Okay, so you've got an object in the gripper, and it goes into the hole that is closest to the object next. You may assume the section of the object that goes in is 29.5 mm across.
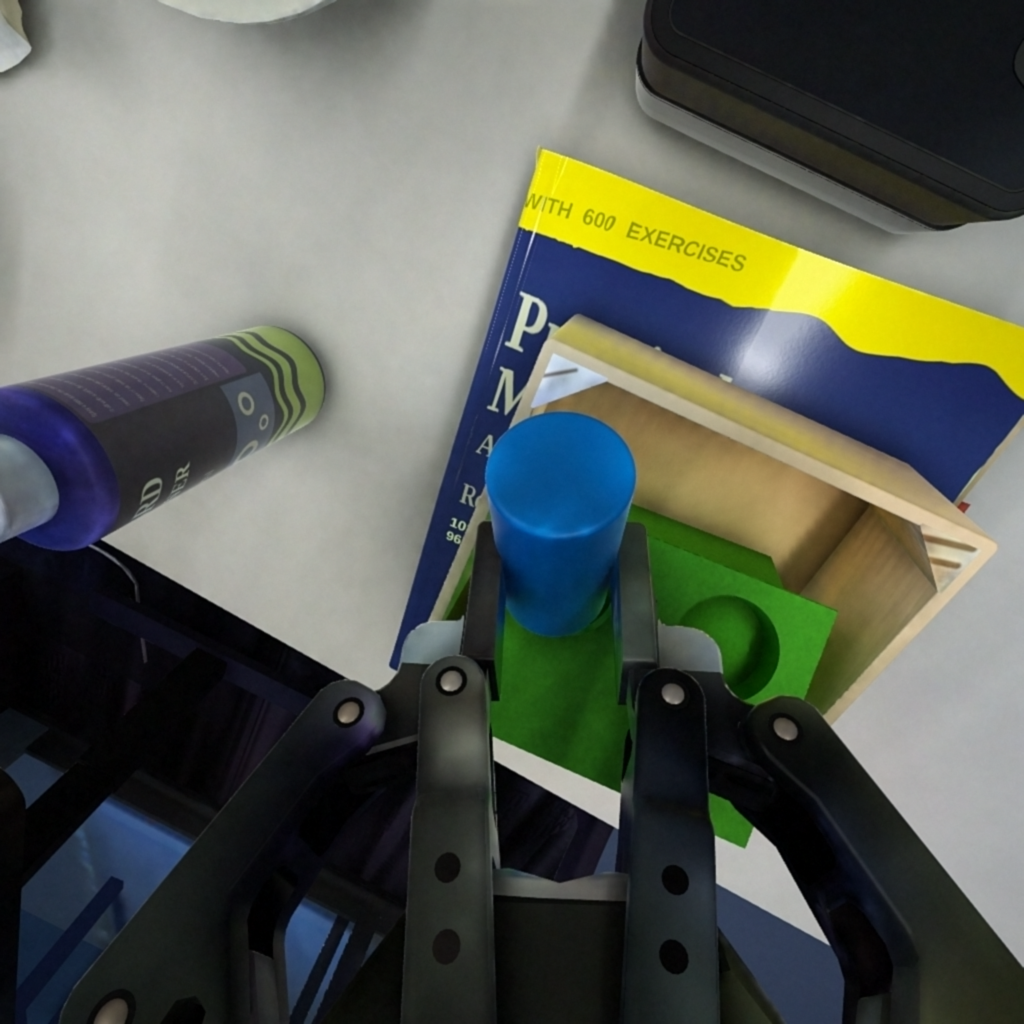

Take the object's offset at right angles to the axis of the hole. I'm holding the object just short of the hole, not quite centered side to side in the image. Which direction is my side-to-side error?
Leftward.
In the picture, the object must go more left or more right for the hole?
More right
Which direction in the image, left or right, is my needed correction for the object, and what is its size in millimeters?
Right, 4.1 mm
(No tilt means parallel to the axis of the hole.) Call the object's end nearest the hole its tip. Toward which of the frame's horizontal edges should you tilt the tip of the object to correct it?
Toward the top edge
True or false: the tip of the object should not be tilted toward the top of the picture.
False
